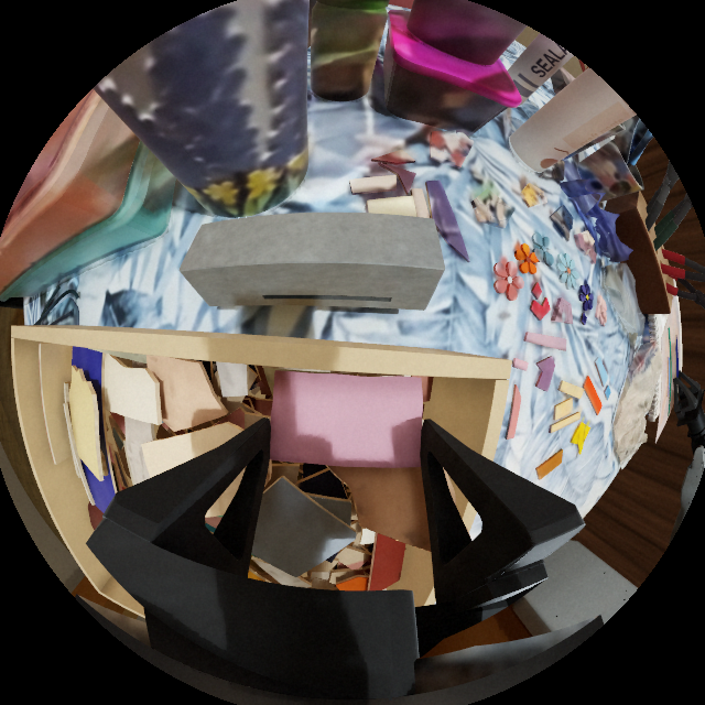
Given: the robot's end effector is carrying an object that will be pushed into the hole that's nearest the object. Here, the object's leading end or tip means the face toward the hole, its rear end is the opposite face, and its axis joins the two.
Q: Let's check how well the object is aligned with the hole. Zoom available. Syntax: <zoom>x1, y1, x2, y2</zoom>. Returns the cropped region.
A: <zoom>210, 220, 480, 490</zoom>
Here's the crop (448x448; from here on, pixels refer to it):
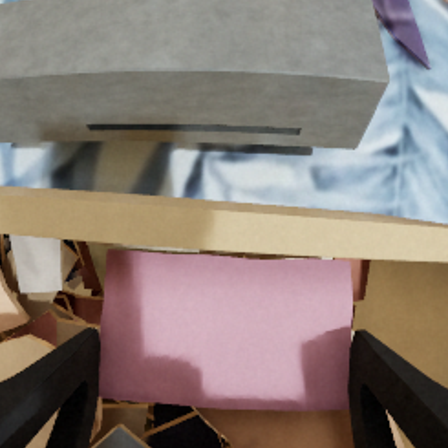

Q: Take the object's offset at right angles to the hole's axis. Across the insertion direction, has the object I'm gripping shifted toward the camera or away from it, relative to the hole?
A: It has shifted toward the camera.

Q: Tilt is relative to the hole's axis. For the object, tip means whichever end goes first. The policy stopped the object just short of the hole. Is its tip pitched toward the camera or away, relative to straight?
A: Its tip is pitched toward the camera.

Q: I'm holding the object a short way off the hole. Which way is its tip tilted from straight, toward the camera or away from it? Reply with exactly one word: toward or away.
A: toward

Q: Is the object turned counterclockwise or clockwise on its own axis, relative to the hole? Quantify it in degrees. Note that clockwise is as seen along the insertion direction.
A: clockwise, 1.1 deg

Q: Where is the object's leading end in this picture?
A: (228, 255)

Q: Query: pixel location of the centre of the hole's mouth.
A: (190, 127)

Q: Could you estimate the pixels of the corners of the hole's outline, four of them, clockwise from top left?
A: (85, 124), (301, 128), (299, 135), (89, 130)

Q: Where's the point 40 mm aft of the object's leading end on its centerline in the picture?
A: (222, 399)

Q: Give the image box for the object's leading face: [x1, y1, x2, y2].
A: [107, 248, 350, 260]

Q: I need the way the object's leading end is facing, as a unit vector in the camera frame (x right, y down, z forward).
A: [0.04, -0.98, 0.20]

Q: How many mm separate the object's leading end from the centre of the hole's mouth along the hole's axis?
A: 42.2 mm

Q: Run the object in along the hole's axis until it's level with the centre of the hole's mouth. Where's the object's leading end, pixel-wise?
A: (234, 126)

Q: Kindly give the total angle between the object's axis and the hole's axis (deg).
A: 9.2 deg
